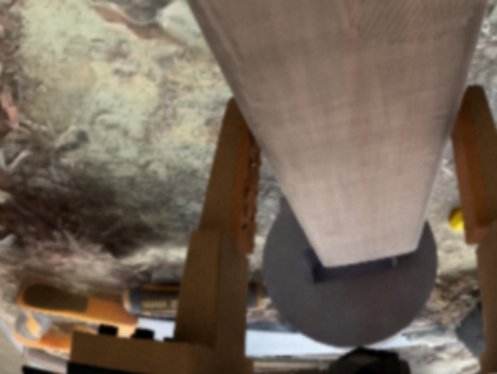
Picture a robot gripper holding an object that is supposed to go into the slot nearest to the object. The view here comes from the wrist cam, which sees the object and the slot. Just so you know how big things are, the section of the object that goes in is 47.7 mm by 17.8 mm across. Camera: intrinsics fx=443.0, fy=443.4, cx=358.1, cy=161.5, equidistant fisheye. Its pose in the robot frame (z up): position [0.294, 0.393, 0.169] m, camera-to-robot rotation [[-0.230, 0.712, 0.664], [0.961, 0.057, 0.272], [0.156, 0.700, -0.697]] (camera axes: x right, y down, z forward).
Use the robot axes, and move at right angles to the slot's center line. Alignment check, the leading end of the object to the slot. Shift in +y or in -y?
-y
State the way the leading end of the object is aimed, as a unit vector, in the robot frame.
[0.89, 0.31, -0.32]
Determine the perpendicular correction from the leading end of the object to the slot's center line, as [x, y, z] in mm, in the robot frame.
[4.2, -10.3, 1.5]
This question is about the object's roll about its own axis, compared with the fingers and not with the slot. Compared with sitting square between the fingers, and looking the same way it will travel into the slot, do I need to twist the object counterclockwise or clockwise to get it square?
clockwise
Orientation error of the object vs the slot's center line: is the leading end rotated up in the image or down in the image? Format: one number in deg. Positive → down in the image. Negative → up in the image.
-1
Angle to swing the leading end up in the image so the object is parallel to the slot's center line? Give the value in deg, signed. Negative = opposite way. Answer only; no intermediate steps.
-1
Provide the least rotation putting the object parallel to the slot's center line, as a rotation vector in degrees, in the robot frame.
[0, -1, 0]
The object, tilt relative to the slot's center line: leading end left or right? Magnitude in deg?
1 degree left
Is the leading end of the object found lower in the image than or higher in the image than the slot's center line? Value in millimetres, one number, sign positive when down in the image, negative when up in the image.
-3.5
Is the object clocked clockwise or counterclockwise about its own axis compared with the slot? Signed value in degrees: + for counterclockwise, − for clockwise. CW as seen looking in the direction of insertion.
-1
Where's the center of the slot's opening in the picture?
[348, 258]
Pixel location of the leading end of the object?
[368, 246]
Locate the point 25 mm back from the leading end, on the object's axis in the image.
[366, 233]
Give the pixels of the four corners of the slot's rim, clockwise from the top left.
[300, 249], [390, 231], [398, 266], [305, 285]
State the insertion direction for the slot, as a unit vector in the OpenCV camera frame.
[0.05, 0.44, 0.90]
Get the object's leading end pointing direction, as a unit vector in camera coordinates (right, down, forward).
[0.05, 0.43, 0.90]
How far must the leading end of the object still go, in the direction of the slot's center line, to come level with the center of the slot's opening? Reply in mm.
Can't tell exactly from nearly end-on: probably 0 to 19 mm. A side view would settle it.
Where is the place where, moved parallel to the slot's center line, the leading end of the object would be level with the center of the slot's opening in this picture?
[368, 251]
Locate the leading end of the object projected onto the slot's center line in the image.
[347, 253]
